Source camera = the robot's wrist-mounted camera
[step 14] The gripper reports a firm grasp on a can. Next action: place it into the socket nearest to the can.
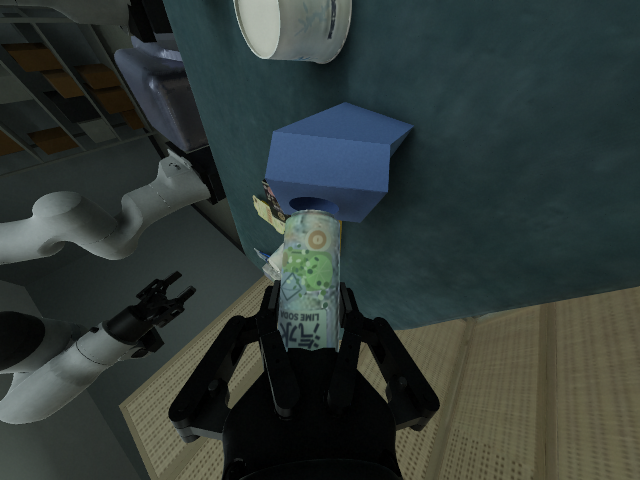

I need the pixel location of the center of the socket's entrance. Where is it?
x=314, y=207
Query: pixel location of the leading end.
x=313, y=216
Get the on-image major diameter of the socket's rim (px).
50 px
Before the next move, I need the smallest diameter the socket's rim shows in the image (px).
17 px
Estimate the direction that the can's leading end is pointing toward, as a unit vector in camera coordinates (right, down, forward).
[0.03, -0.98, 0.21]
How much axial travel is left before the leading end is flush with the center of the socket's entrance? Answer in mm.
16.5 mm
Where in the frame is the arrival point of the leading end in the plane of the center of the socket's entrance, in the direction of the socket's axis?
x=315, y=201
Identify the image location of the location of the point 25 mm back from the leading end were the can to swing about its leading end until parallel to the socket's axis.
x=310, y=240
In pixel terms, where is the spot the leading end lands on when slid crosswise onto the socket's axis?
x=312, y=221
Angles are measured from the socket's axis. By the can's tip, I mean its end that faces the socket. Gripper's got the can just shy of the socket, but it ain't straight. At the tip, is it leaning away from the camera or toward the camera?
Away
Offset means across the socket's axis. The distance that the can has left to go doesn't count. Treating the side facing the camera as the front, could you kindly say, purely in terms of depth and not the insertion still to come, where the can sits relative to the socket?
In front of it
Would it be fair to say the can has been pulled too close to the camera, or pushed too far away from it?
pulled
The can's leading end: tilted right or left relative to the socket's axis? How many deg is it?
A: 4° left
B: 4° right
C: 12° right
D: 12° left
A
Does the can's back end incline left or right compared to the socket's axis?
right
